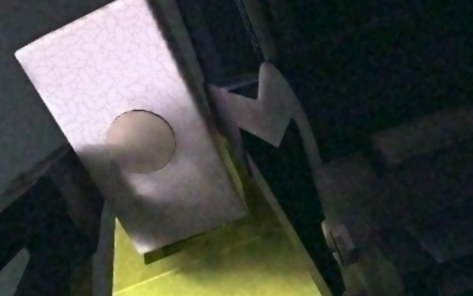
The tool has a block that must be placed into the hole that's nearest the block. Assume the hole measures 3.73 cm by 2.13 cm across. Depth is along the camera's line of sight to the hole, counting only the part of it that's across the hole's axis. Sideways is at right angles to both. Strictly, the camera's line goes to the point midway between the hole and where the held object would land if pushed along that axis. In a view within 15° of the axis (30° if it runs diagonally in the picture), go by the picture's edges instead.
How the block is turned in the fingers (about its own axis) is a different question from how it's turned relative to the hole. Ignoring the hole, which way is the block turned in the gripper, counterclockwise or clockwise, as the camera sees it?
It's turned clockwise in the gripper.

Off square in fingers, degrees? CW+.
+6°

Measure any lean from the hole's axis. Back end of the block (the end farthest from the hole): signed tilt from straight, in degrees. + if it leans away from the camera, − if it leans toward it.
9°

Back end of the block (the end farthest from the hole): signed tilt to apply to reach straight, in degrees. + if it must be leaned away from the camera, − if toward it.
-9°

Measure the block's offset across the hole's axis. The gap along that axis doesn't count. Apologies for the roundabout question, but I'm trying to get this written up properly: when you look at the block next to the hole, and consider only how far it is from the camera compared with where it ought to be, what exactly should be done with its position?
Move it farther from the camera

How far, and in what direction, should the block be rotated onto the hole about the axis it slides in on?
4 degrees counterclockwise

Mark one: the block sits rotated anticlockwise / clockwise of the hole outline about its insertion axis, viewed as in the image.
clockwise

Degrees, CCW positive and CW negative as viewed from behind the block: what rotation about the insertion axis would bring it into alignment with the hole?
4°
